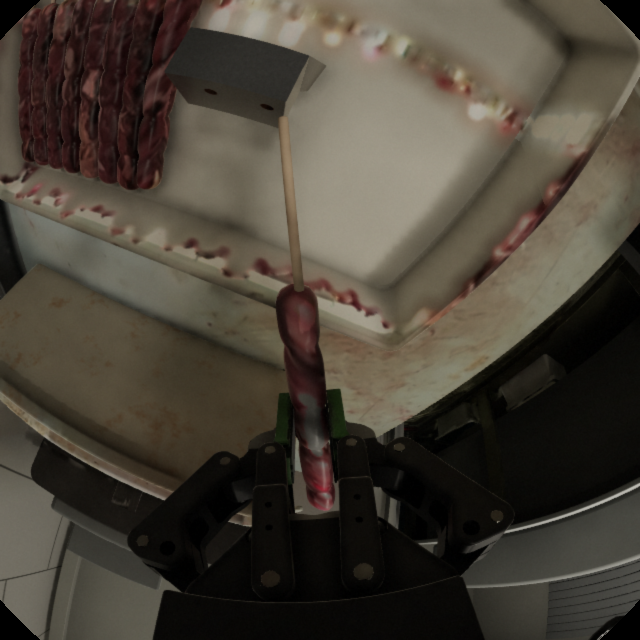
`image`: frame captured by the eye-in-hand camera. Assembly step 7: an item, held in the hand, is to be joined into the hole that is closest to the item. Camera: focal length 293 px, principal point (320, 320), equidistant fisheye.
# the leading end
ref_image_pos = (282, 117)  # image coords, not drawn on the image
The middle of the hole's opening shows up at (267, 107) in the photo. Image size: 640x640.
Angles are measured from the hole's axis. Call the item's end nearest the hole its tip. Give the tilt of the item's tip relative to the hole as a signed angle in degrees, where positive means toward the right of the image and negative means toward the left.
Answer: -26°
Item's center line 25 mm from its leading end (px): (287, 174)
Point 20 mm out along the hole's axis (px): (247, 149)
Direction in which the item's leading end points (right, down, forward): [-0.08, -0.94, -0.33]
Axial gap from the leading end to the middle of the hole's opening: 2.5 mm
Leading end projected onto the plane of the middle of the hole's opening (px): (285, 112)
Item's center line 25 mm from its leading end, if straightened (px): (259, 172)
